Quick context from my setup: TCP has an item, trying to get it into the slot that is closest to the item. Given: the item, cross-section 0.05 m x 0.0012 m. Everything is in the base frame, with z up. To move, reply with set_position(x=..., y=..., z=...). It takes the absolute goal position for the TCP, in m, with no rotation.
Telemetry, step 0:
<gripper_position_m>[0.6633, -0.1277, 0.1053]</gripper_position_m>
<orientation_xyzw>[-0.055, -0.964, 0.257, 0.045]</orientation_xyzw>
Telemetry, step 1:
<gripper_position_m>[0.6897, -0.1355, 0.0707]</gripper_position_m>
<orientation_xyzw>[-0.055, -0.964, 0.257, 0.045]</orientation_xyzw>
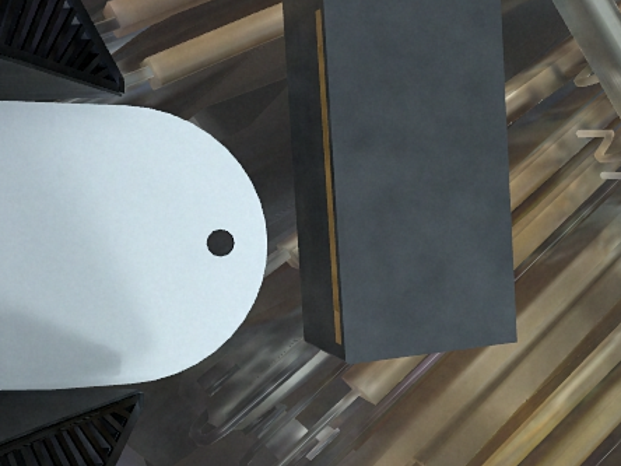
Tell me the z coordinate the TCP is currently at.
0.0707
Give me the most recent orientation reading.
[-0.055, -0.964, 0.257, 0.045]
